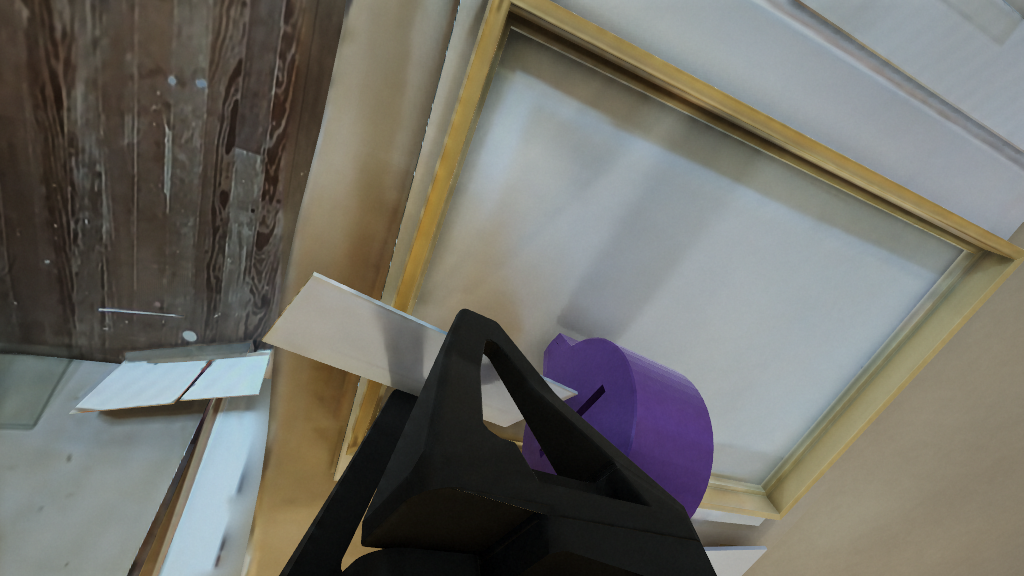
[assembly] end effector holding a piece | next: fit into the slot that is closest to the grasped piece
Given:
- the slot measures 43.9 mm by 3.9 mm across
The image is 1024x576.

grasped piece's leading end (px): (539, 410)
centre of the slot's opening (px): (570, 423)
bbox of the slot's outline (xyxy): [539, 383, 605, 458]
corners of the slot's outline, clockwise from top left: (602, 383), (605, 391), (540, 458), (539, 450)
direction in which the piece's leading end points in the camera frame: [0.76, 0.43, 0.49]
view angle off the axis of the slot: 56.3°
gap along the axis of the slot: 14 mm
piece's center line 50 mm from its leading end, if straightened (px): (418, 368)
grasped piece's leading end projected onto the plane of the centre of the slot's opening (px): (569, 421)
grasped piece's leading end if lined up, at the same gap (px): (539, 412)
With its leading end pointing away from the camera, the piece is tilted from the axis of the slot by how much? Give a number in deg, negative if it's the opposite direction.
9.5
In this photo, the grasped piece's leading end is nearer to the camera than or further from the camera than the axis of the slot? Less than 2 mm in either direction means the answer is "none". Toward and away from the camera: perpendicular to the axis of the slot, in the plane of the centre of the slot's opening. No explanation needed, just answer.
none
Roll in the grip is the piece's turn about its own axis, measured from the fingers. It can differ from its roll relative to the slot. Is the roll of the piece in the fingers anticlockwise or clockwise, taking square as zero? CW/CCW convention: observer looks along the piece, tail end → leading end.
clockwise
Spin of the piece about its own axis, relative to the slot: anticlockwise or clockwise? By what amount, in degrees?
clockwise, 17.0°
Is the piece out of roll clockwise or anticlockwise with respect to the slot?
clockwise
